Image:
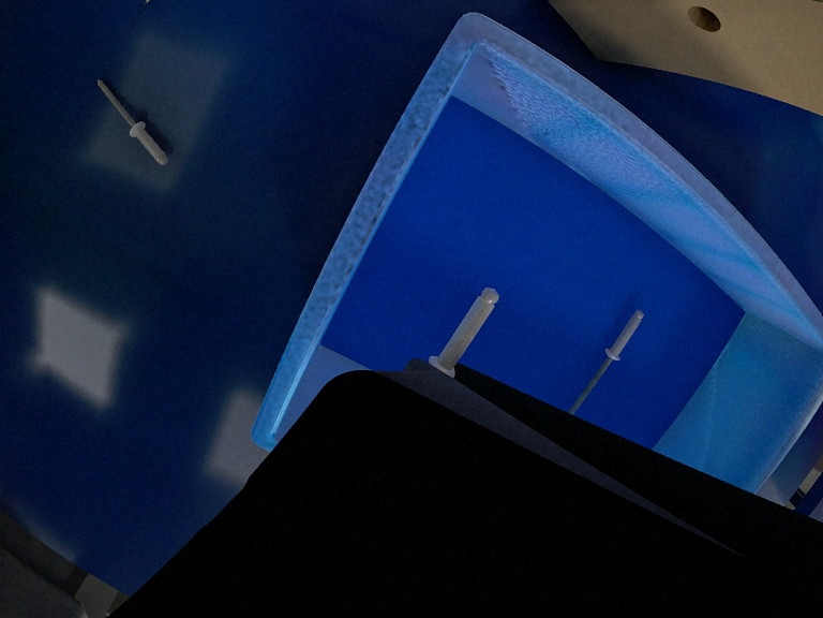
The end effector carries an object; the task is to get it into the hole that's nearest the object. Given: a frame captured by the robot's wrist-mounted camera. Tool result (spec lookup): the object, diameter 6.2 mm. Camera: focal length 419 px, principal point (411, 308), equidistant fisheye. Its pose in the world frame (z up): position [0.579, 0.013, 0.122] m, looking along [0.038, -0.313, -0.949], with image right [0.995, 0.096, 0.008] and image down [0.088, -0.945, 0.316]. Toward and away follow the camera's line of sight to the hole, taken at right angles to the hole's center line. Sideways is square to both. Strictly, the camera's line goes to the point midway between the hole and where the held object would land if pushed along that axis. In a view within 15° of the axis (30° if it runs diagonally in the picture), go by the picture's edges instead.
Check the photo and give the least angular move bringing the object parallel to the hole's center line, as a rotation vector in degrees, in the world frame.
[-1, 0, 1]

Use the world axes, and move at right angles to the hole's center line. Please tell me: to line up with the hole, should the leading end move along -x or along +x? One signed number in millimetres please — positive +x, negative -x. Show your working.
Move right ≈ 9.6 mm, along [0.85, -0.37, 0.37]
Move to the far side ≈ 4.5 mm, along [0.34, -0.15, -0.93]
x: 9.6 × 0.85 + 4.5 × 0.34 = 9.7 mm
Final answer: 9.7

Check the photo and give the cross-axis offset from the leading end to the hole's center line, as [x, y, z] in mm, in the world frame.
[9.7, -4.3, -0.6]

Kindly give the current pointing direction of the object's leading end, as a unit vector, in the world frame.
[0.41, 0.91, 0.01]

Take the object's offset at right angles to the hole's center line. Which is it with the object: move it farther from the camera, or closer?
Move it farther from the camera, 4.5 mm.

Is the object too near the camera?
Yes

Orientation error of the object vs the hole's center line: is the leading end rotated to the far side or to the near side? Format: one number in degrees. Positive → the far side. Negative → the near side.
0

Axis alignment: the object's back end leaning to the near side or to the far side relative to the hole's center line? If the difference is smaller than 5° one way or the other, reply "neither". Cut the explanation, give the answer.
neither

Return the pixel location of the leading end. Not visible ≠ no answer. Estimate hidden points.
(494, 289)

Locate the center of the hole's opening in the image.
(704, 19)

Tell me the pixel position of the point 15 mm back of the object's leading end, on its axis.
(450, 356)

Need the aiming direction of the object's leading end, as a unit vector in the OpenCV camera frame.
[0.50, -0.82, -0.28]

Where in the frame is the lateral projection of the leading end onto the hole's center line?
(540, 315)

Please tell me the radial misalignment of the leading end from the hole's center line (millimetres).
10.6 mm
